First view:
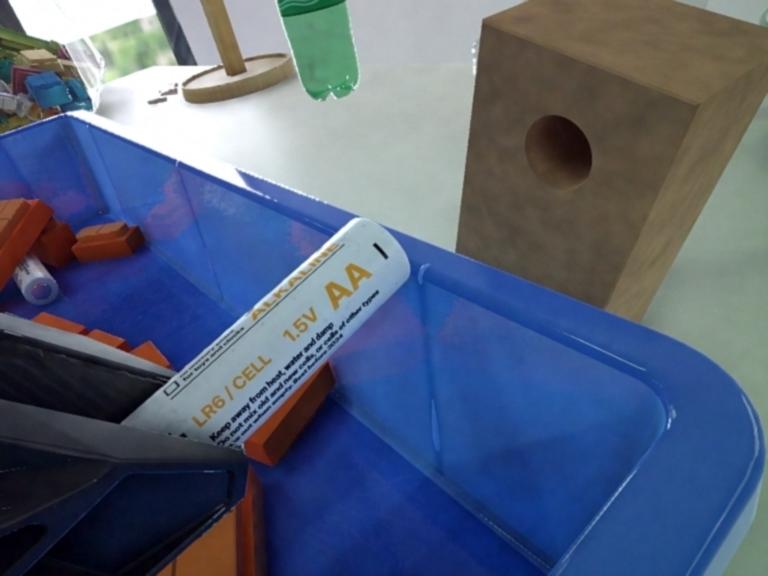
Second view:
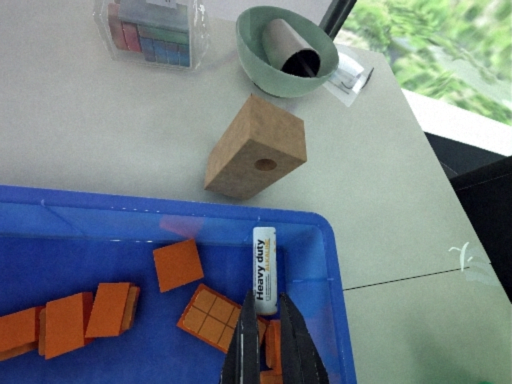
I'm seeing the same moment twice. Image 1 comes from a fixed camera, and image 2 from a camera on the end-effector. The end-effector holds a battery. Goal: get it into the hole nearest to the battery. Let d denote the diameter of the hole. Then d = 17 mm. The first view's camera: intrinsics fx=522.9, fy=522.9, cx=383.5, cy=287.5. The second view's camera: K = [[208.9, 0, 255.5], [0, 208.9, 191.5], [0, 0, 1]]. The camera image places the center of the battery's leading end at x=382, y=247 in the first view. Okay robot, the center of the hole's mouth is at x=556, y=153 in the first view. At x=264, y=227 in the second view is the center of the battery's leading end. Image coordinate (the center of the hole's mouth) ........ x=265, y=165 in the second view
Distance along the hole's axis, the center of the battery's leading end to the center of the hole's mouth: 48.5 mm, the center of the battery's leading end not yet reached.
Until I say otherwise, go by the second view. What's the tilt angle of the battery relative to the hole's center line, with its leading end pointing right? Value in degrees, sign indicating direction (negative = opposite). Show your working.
Leading end at x=264, y=227
50 mm back along its center line: x=265, y=313
If it were straight, that would be at x=263, y=317
The difference has a component of 2.2 px right
At about 1.77 px/mm, that's 2.2 / 1.77 = 1.2 mm
Its back end leans asin(1.2 / 50) = 1° that way, so its leading end points left
=> -1
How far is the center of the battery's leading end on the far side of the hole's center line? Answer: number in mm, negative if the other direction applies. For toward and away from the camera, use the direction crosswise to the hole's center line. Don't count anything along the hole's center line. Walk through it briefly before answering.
The second view: leading end at x=264, y=227, hole at x=265, y=165
The first view: leading end at x=382, y=247, hole at x=556, y=153
Let g be the gap along the axis, d the offset away from the second view's camera, and s the offset to the right in the second view
s ≈ -0.2 mm
In the second view it looks 39.9 mm out along the axis: 0.85 g + 0.53 d = 39.9
In the first view it looks -2.1 mm across the axis (down is positive): 0.94 d + 0.33 s = -2.1
Solving: g = 48.3 mm, d = -2.2 mm
=> -2.2
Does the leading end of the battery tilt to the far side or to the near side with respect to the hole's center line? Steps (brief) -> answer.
If it were straight, the battery would be seen about 75° from end-on
It's seen about 86° from end-on
Its back end leans 86 - 75 = 11° to the far side, so its leading end points to the near side
=> Near side
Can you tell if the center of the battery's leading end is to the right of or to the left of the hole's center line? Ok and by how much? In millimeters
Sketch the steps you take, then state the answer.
Leading end at x=264, y=227, hole at x=265, y=165
Gap along the axis ≈ 48.5 mm
Pushed straight in, it lands at x=265, y=163
Its miss has a component of 0.3 px left
Scale that way ≈ 1.34 px/mm
Offset = 0.3 / 1.34 = 0.2 mm
=> 0.2 mm left
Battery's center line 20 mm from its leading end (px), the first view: x=299, y=324
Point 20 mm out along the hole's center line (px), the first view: x=495, y=192
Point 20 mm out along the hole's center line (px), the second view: x=265, y=189
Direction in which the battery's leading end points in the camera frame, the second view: [0.00, -0.97, 0.24]
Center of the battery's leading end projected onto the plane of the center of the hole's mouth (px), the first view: x=553, y=144
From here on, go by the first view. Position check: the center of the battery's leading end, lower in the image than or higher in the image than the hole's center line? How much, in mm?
2.1 mm higher
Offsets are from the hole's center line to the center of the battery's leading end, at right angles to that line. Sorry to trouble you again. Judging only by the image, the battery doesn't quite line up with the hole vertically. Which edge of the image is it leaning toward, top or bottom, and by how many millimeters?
Top, 2.1 mm
